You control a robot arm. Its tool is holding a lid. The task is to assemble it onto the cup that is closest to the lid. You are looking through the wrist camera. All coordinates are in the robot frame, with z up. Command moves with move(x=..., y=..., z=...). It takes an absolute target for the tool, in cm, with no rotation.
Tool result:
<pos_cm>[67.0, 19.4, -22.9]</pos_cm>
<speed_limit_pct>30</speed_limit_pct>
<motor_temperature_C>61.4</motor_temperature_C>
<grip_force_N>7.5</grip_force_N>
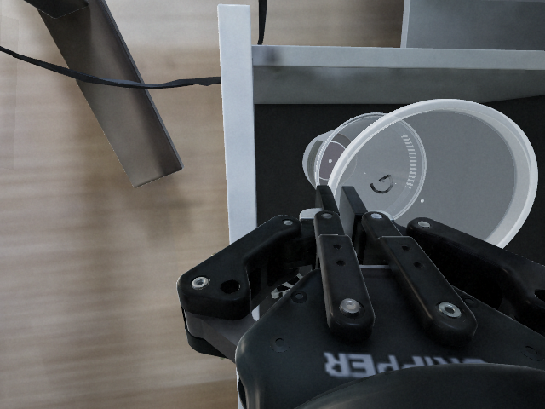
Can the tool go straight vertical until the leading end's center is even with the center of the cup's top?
move(x=67.0, y=19.4, z=-34.1)

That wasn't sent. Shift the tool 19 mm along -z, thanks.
move(x=67.0, y=19.4, z=-24.8)
